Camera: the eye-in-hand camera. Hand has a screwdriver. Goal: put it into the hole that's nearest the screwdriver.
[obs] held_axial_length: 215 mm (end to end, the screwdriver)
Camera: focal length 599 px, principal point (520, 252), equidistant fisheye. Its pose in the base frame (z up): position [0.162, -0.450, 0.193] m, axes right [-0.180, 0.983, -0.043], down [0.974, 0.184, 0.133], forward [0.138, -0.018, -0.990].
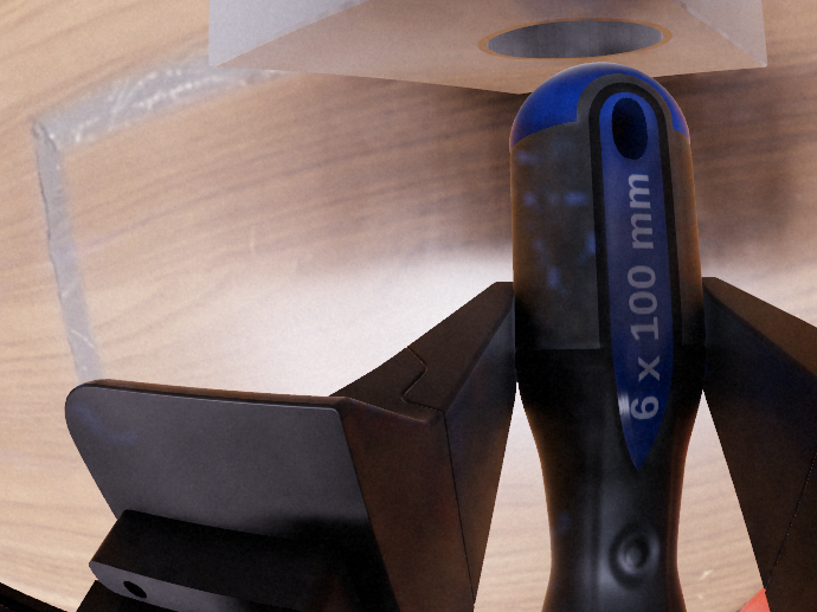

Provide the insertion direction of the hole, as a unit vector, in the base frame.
[-0.97, -0.24, 0.00]

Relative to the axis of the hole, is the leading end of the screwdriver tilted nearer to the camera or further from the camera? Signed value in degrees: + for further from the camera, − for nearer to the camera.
18

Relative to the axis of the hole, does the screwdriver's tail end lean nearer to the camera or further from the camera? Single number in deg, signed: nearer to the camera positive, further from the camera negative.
18

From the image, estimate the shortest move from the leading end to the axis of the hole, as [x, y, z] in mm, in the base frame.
[0.8, -3.4, 0.1]

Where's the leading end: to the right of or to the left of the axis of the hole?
Right

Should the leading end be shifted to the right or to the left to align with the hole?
Left

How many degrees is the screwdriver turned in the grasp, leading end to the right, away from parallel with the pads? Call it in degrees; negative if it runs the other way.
-1

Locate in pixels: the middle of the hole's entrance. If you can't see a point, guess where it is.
(575, 41)

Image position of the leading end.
(595, 77)

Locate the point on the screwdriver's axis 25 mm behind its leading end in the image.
(603, 199)

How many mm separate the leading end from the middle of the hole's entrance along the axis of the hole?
7.3 mm

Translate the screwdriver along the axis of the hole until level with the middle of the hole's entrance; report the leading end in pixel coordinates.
(592, 41)
